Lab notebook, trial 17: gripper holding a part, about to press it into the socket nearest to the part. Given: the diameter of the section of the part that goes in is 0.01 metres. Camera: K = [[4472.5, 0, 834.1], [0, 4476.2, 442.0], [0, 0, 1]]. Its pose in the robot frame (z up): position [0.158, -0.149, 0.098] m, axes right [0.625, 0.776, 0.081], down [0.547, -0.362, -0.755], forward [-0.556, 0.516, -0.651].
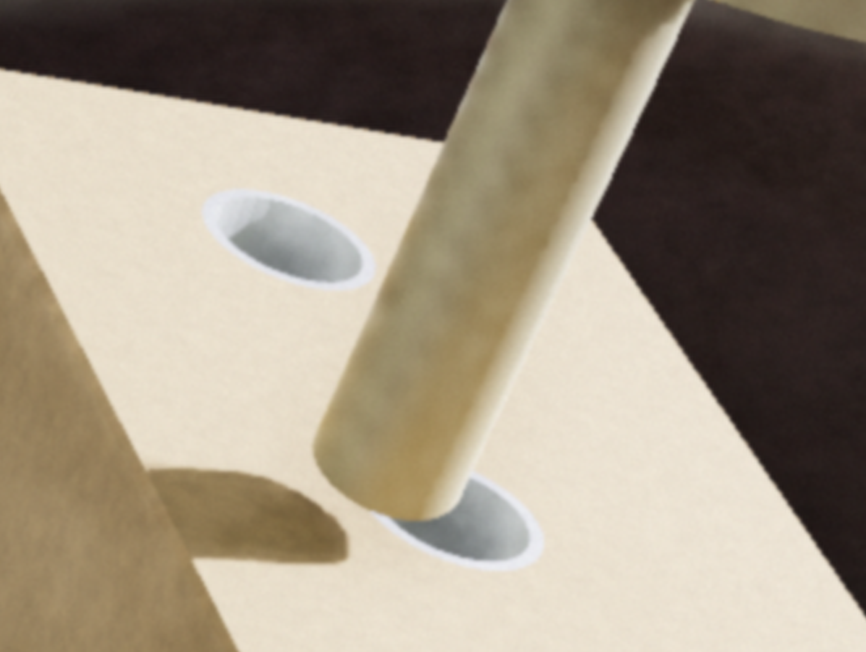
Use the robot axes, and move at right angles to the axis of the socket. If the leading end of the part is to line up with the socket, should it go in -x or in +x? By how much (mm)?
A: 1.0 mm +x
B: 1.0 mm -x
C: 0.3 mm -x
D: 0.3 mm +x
B
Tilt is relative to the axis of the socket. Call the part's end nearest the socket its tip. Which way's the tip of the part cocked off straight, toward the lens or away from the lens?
Away
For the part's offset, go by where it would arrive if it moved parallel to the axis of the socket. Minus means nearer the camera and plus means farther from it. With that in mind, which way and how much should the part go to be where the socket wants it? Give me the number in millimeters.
+7.0 mm
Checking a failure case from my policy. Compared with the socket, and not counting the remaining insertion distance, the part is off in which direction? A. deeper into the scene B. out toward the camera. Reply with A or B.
B
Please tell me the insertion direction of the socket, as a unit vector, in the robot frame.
[-0.04, -0.38, -0.92]
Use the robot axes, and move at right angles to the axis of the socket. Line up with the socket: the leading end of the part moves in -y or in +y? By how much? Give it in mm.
7.9 mm +y
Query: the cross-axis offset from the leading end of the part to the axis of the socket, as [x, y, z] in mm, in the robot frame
[-1.0, 7.9, -3.2]
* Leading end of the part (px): [387, 466]
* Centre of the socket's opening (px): [451, 511]
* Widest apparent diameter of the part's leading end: 158 px
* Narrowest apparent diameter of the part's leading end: 92 px
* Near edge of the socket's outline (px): [436, 549]
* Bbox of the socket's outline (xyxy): [372, 463, 529, 561]
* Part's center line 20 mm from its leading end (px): [497, 225]
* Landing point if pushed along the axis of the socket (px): [360, 528]
